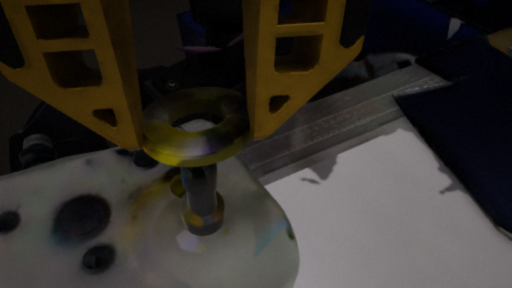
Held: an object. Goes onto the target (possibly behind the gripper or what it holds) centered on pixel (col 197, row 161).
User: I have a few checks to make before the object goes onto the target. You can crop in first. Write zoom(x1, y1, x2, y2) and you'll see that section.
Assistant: zoom(100, 0, 310, 210)
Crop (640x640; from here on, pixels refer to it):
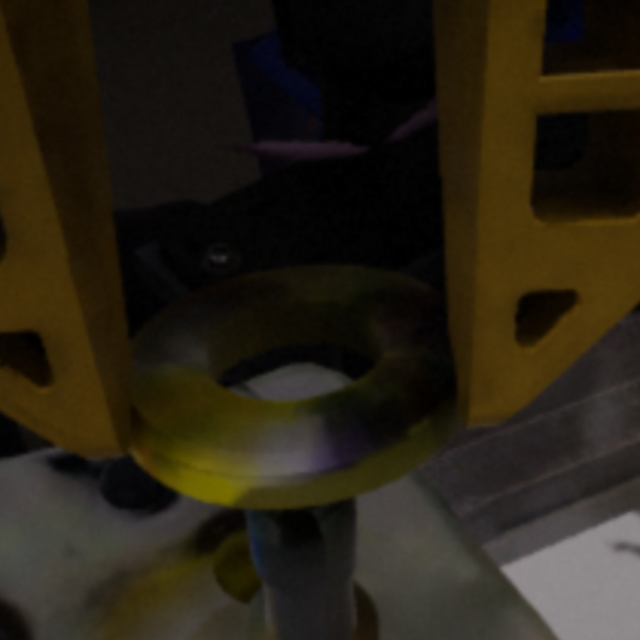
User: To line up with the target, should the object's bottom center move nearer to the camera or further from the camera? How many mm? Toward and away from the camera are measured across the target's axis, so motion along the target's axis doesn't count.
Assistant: 5.3 mm nearer
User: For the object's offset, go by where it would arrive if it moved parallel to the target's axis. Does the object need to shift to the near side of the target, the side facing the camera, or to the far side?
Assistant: near
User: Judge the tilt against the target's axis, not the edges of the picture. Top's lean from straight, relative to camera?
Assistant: 11° away from the camera.
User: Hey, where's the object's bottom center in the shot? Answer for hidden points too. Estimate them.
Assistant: (304, 395)
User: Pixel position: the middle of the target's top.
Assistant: (298, 493)
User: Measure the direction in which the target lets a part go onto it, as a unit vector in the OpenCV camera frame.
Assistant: [-0.03, 0.67, 0.74]
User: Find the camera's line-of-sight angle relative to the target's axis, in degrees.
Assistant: 40
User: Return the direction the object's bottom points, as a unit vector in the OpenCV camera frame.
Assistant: [0.00, 0.80, 0.60]
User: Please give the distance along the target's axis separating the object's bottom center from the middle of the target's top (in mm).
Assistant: 8.7
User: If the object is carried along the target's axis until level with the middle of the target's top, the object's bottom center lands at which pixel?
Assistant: (309, 452)
